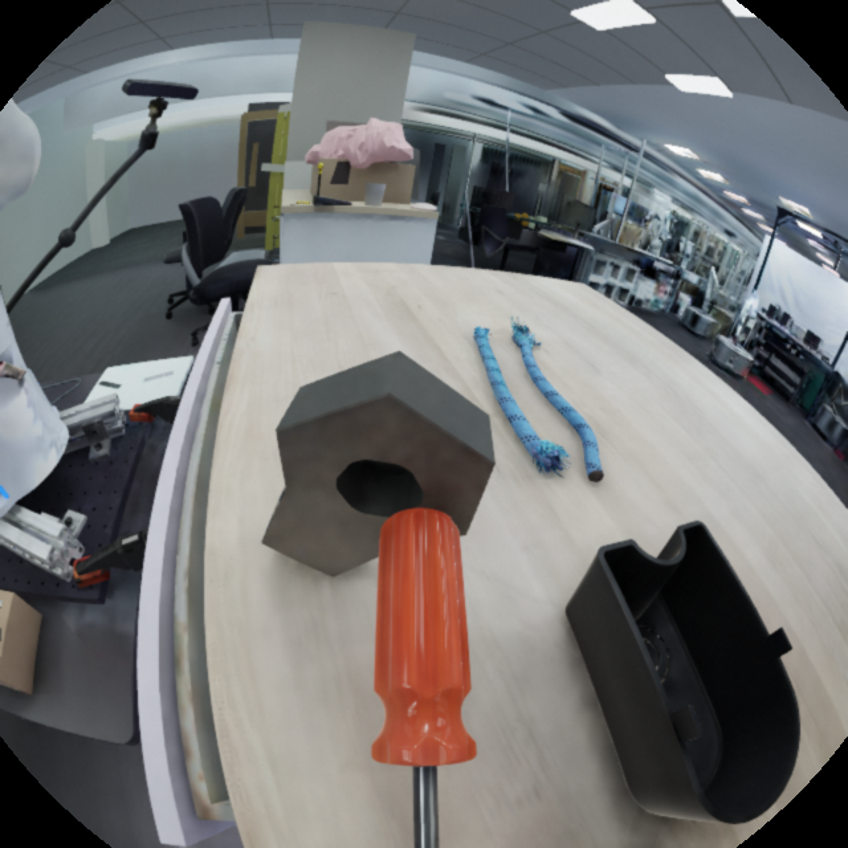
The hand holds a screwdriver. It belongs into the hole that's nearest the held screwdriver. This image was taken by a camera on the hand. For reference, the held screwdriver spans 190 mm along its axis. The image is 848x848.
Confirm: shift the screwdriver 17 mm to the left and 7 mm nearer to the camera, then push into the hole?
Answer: Not yet. Tilt the screwdriver's back end 5° to the left and 4° nearer to the camera, pivoting on its leading end. Then make that move, and guide it straight in.
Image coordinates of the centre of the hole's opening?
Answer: (379, 491)
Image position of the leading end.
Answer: (419, 523)
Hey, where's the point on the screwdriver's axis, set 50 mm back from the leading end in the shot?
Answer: (421, 654)
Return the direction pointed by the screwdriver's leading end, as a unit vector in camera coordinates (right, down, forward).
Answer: [-0.02, -0.68, 0.73]
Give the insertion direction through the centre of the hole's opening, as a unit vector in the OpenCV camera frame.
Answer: [0.06, -0.62, 0.78]
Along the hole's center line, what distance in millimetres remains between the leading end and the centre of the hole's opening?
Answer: 8 mm
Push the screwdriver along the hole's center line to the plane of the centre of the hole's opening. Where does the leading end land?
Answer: (420, 508)
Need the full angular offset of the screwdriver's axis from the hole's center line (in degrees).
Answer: 6°
